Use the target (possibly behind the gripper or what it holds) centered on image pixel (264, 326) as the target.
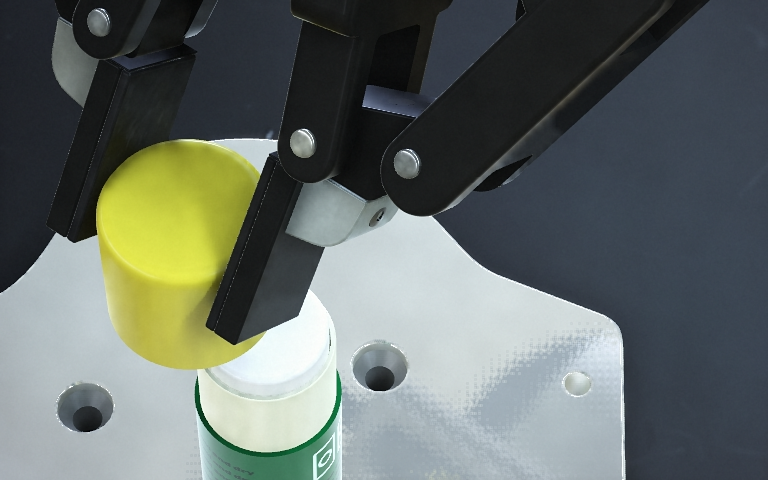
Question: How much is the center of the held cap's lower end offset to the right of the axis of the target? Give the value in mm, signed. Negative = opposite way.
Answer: -13.0
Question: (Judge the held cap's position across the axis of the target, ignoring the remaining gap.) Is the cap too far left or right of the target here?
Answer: left
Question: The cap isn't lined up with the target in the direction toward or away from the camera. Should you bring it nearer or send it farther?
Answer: Farther
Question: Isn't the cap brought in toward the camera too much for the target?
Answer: Yes
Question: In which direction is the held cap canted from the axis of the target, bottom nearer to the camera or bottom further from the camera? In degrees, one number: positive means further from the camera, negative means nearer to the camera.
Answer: -1
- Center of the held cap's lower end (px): [192, 297]
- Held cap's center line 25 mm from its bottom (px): [185, 221]
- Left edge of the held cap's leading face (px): [107, 303]
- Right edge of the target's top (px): [329, 321]
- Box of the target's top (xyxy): [201, 272, 328, 381]
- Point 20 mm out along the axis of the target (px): [261, 270]
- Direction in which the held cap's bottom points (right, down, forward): [-0.01, 0.55, 0.83]
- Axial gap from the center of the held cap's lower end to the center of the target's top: 19.6 mm
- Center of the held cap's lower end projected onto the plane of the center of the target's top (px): [198, 351]
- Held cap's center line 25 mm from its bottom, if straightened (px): [185, 222]
